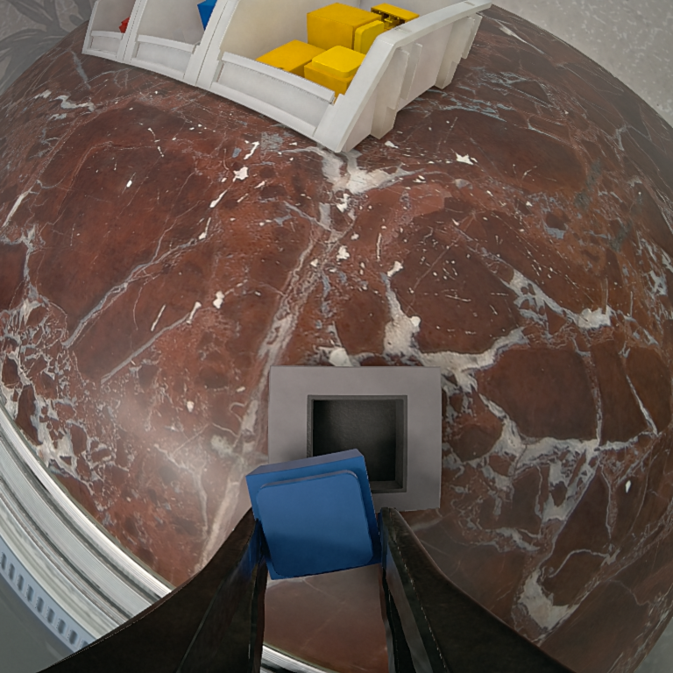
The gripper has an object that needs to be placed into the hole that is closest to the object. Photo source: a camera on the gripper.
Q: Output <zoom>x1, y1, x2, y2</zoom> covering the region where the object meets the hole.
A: <zoom>220, 373, 520, 673</zoom>
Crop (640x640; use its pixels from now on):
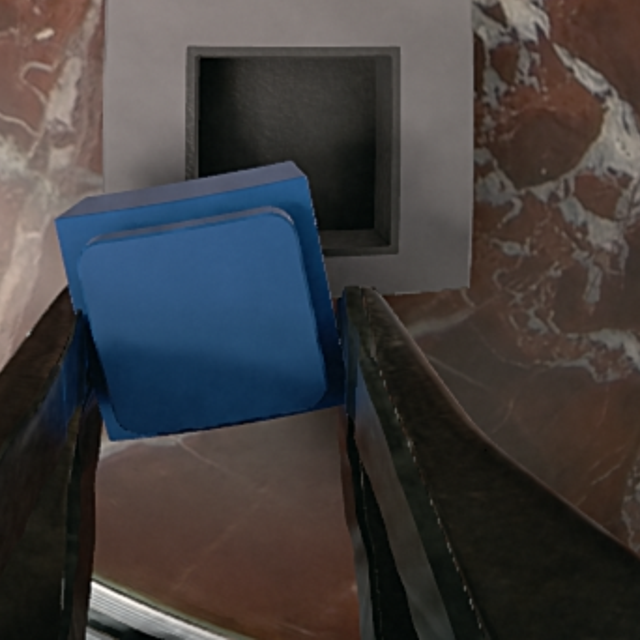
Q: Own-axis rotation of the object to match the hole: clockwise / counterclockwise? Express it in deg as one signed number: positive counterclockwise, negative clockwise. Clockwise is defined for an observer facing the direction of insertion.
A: -11.6
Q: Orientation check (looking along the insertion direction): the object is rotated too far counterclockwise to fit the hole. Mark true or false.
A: True
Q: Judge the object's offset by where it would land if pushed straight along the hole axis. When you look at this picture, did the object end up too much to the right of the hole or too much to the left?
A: left
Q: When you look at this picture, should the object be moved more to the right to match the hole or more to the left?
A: right
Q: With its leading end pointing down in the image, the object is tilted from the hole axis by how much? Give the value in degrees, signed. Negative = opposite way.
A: 1.5
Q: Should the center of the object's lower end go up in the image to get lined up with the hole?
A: Yes
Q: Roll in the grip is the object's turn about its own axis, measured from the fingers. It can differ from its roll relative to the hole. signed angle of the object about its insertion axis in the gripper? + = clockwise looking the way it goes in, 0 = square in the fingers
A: -11.5°
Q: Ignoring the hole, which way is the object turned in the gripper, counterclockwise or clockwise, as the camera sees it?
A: It's turned counterclockwise in the gripper.
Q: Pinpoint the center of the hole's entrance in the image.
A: x=294, y=154
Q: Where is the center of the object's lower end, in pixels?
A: x=208, y=281
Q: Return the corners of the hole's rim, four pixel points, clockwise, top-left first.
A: x=195, y=54, x=392, y=54, x=390, y=246, x=193, y=249
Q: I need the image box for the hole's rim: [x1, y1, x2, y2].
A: [193, 54, 392, 249]
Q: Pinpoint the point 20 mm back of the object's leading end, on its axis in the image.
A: x=203, y=321
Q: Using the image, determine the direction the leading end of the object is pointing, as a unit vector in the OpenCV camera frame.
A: [-0.03, 0.24, 0.97]
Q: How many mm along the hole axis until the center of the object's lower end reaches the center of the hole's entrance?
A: Can't tell exactly when looking along the axis: probably 7 to 20 mm. A look from the side would settle it.
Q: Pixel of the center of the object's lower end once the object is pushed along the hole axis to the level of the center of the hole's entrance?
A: x=210, y=259
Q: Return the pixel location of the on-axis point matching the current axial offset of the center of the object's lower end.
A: x=301, y=163
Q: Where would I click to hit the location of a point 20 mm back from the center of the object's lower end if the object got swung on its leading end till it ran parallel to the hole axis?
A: x=202, y=325
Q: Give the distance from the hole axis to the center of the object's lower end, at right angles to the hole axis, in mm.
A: 23.0 mm
